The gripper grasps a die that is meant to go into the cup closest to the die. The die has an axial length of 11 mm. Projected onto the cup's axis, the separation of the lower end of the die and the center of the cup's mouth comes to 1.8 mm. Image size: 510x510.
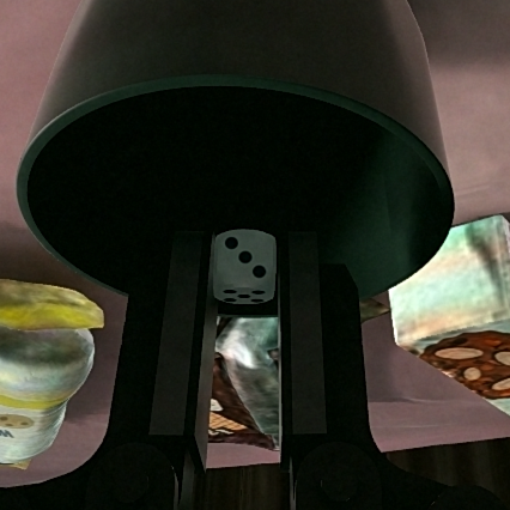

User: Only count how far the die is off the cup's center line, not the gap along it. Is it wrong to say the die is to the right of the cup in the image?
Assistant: No

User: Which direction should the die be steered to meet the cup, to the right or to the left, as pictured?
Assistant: It should be steered to the left.

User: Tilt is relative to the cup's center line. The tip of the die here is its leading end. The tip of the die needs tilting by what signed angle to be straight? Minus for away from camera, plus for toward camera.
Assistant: -10.0°

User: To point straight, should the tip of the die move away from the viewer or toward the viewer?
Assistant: away

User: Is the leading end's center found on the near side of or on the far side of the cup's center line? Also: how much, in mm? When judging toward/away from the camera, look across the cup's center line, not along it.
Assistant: 1 mm to the far side

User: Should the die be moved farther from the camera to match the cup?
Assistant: No

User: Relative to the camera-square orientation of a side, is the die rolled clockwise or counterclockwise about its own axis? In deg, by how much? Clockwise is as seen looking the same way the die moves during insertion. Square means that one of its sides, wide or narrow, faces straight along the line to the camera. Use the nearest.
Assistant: 0.4° clockwise

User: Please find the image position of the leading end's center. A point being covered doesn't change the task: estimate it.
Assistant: (245, 239)

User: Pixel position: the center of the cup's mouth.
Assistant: (239, 228)

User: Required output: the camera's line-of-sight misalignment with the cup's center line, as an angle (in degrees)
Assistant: 57.8

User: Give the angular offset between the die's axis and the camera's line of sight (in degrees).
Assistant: 68.6

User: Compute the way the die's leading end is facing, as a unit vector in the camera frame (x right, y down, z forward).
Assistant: [-0.01, -0.92, 0.40]

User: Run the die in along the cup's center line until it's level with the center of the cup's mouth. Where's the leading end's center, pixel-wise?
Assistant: (246, 231)

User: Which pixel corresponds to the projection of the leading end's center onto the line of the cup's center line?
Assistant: (239, 236)
